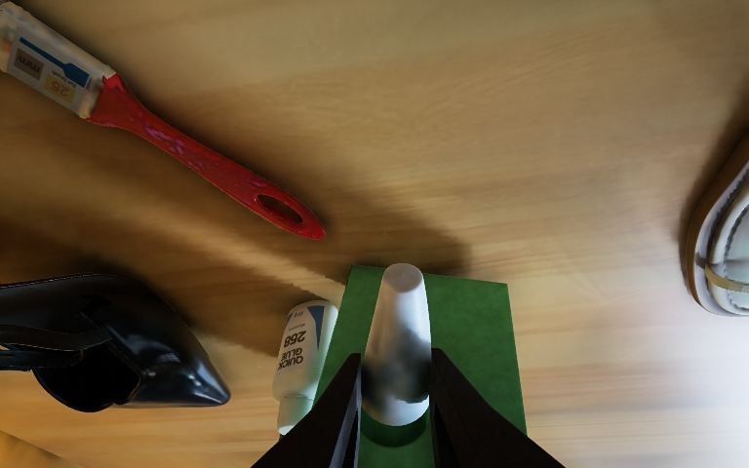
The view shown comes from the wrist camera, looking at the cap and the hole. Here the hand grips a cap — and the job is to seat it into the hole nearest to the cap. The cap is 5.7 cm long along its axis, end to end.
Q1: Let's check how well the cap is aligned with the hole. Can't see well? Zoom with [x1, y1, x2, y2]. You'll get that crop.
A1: [270, 188, 550, 468]
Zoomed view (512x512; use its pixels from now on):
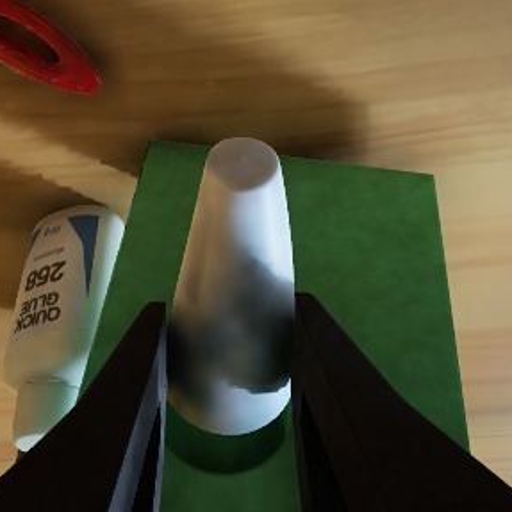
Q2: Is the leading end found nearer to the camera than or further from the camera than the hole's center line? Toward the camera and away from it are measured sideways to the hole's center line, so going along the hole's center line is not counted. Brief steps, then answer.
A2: Leading end at [226, 371], hole at [221, 401]
Gap along the axis ≈ 26.4 mm
Pushed straight in, it lands at [221, 429]
Its miss has a component of 28.3 px nearer to the camera
Scale that way ≈ 5.01 px/mm
Offset = 28.3 / 5.01 = 5.6 mm
Final answer: nearer
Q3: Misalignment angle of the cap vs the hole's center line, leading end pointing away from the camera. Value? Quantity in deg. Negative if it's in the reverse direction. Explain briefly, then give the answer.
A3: If it were straight, the cap would be seen about 25° from end-on
It's seen about 25° from end-on
Its tail end leans 25 - 25 = 0°
Final answer: 0
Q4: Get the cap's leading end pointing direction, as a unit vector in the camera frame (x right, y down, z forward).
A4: [0.00, 0.73, 0.68]
